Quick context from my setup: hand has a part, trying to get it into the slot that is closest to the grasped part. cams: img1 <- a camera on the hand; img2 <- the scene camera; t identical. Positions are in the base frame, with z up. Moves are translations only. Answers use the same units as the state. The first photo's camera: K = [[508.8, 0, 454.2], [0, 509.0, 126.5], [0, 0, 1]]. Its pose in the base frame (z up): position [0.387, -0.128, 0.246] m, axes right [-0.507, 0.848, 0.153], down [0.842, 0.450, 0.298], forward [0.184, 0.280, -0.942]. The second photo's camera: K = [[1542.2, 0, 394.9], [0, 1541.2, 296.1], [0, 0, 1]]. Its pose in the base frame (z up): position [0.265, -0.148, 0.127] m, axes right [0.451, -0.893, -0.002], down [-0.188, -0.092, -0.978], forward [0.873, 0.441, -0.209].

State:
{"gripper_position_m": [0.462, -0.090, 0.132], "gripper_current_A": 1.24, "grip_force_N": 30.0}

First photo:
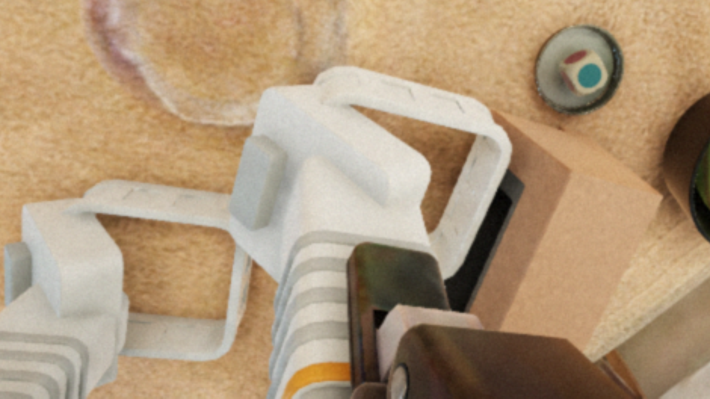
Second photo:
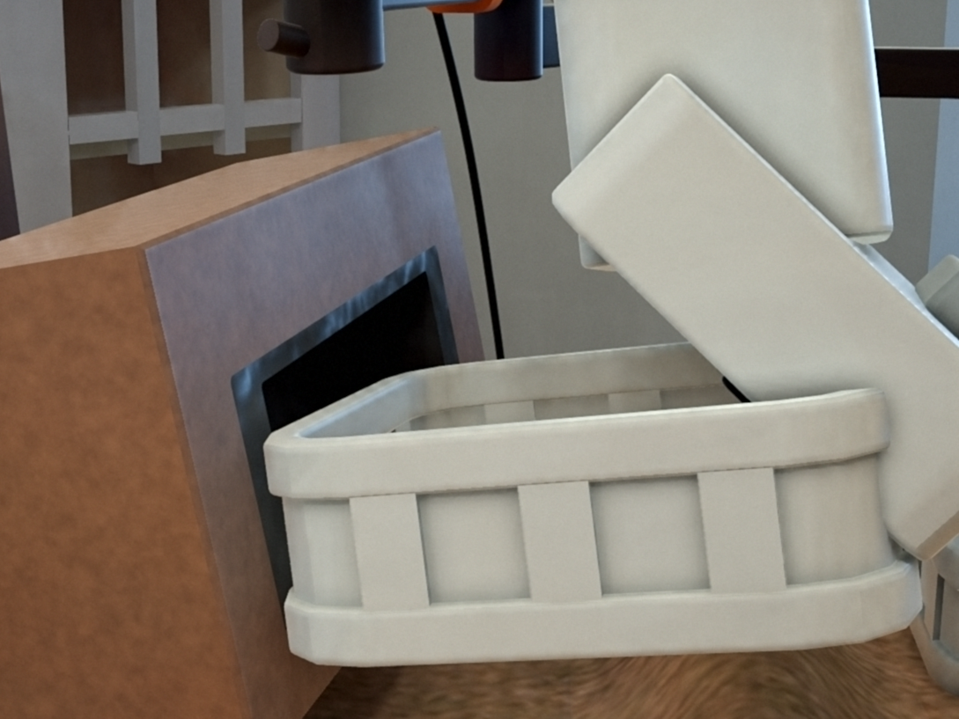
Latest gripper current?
1.24 A

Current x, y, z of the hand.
[0.462, -0.090, 0.132]
